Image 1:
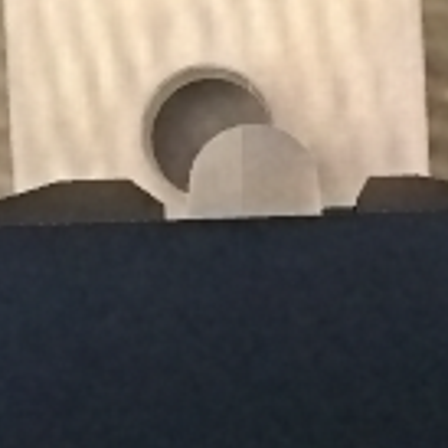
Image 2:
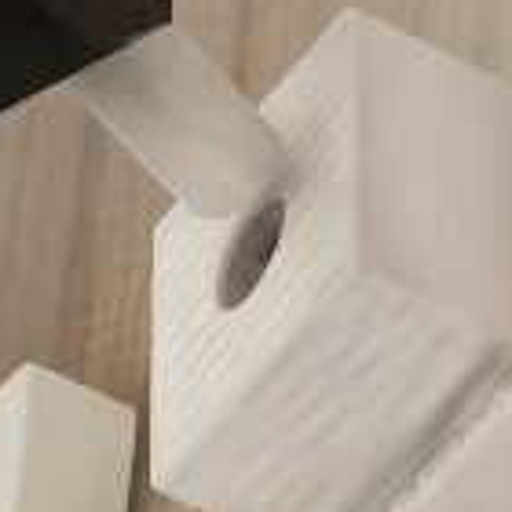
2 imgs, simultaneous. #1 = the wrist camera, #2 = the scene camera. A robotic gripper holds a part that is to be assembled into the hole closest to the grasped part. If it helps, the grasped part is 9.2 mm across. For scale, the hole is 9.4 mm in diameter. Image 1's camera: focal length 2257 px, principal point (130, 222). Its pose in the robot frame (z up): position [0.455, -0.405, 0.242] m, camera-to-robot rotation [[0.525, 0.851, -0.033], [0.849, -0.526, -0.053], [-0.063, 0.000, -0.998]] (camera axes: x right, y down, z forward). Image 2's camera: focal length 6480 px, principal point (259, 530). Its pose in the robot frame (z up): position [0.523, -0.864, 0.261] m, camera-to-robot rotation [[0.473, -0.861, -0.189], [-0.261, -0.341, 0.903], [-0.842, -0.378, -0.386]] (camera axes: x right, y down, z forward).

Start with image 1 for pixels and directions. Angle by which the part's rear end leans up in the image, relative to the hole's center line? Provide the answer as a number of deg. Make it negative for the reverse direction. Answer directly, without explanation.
-22

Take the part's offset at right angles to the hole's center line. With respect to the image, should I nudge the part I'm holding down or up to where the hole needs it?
up

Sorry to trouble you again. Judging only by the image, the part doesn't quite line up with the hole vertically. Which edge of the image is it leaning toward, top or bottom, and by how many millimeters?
Bottom, 4 mm
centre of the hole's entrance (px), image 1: (208, 132)
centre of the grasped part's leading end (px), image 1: (254, 183)
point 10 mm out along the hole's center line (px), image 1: (204, 126)
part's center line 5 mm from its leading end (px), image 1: (253, 208)
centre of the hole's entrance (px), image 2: (247, 251)
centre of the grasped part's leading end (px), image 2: (237, 174)
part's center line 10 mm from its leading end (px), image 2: (160, 96)
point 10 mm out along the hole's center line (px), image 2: (137, 199)
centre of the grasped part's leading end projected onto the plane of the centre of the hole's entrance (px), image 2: (274, 191)
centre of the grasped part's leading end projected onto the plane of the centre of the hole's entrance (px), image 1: (254, 183)
